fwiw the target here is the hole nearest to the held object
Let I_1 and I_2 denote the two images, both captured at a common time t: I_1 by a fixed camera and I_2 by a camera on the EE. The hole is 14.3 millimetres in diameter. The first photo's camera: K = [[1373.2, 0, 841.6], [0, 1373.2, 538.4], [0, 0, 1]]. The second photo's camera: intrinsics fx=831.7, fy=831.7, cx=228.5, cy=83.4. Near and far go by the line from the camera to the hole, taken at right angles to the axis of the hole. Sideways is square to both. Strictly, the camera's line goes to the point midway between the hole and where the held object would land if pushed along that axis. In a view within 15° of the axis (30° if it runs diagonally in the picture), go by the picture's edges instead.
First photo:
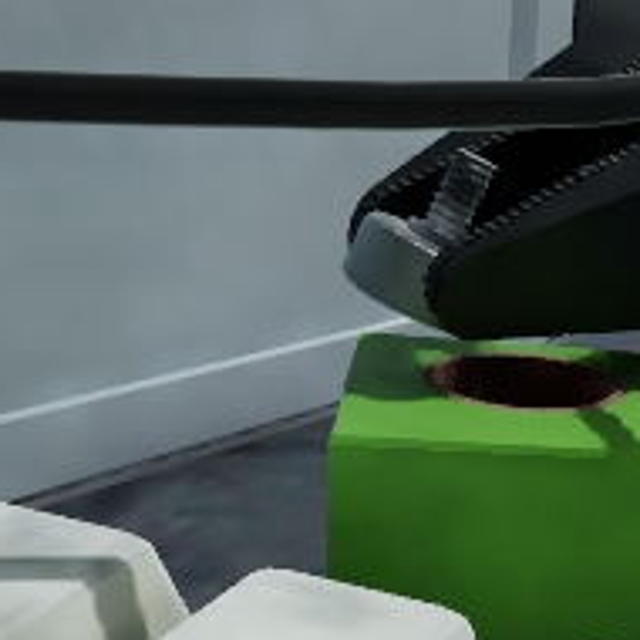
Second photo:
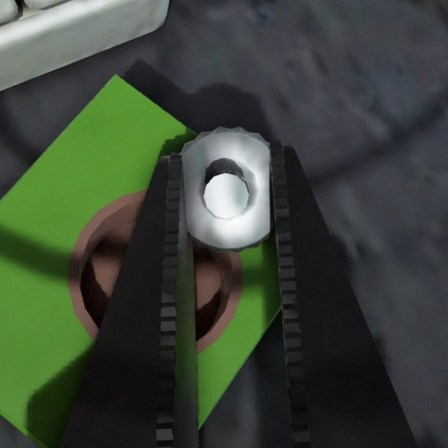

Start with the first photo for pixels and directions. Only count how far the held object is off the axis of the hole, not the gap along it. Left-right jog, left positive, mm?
-9.4 mm
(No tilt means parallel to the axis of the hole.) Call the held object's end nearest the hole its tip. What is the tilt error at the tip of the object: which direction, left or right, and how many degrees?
Left, 22.5°
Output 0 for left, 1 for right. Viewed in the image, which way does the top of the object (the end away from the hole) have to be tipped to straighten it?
0
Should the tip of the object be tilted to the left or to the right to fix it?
The tip should be tilted to the right.
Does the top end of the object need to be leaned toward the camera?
Yes
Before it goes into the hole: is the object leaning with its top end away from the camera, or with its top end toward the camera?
away
